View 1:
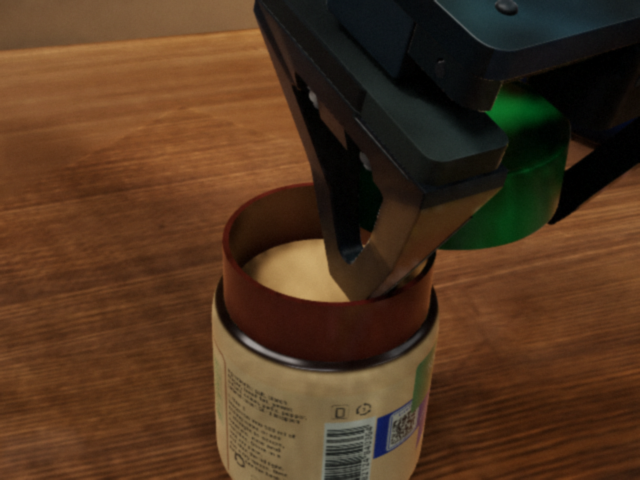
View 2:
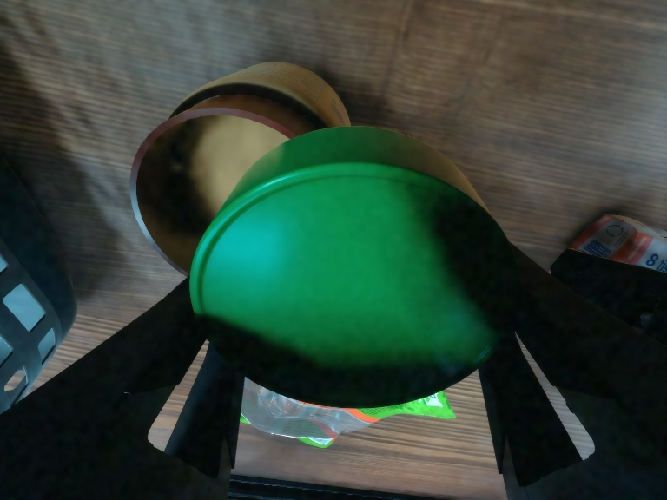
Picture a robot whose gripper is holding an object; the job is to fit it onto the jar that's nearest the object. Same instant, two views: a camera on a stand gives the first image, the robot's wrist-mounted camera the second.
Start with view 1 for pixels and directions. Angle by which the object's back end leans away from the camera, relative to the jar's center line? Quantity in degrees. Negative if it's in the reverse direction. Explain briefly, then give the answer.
Leading end at (438, 181)
10 mm back along its center line: (442, 150)
If it were straight, that would be at (443, 150)
The difference has a component of 0.1 px towards the camera
At about 1.79 px/mm, that's 0.1 / 1.79 = 0.1 mm
Its back end leans asin(0.1 / 10) = 1° that way, so its leading end points away from the camera
Final answer: -1
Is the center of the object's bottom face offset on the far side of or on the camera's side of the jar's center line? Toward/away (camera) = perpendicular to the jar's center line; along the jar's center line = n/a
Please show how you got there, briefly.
View 1: leading end at (438, 181), jar at (329, 238)
View 2: leading end at (350, 259), jar at (237, 219)
Let g be the gap along the axis, d the offset away from view 1's camera, and s the offset to the right in view 1
s ≈ 28.7 mm
In view 1 it looks 17.5 mm out along the axis: 0.82 g + 0.57 d - 0.04 s = 17.5
In view 2 it looks -4.8 mm out along the axis: 0.55 g - 0.83 d + 0.02 s = -4.8
Solving: g = 12.5 mm, d = 14.8 mm
Final answer: Far side
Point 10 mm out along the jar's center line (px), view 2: (226, 237)
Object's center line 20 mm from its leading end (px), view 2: (350, 316)
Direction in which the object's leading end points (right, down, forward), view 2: [0.05, -0.56, 0.83]
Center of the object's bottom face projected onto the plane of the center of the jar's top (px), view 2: (350, 234)
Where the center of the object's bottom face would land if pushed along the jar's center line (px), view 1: (433, 218)
